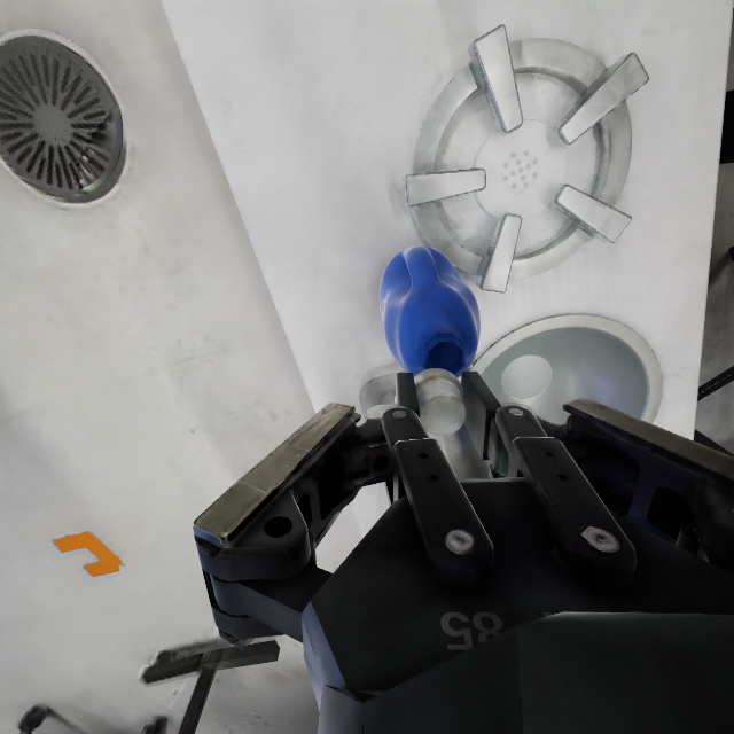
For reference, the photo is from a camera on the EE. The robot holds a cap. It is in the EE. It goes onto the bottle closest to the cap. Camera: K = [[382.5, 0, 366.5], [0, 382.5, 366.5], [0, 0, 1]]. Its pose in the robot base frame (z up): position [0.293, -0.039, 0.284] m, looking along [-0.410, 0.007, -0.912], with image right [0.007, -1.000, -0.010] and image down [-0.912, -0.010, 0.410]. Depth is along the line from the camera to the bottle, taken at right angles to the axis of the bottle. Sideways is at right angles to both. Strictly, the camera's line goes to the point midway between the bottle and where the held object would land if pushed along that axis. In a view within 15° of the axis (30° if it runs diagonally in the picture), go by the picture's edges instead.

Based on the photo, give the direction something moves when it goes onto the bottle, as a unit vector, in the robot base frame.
[0.00, 0.00, -1.00]
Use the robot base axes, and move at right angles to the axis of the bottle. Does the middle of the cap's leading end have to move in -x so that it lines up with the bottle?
no
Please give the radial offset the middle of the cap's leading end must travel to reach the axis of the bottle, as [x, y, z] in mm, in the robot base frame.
[15.8, -4.5, 0.0]
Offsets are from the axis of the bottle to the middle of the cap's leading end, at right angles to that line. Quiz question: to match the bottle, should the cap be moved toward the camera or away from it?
Toward it
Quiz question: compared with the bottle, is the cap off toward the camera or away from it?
Away from it
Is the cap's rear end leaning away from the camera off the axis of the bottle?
no
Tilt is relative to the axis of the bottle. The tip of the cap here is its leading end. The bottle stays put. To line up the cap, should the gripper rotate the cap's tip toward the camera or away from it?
Rotate the tip 4.3° toward the camera.
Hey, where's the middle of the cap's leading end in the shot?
[434, 392]
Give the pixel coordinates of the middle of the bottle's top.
[445, 358]
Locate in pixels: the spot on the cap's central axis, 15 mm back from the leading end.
[439, 406]
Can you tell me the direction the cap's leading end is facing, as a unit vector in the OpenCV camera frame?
[0.02, -0.34, 0.94]
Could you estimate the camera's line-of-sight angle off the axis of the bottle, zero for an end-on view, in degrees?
25.3
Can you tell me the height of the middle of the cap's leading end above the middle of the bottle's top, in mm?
3.4
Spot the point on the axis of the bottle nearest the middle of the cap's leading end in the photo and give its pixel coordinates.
[447, 361]
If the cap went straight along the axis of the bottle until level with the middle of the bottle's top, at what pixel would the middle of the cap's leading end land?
[433, 389]
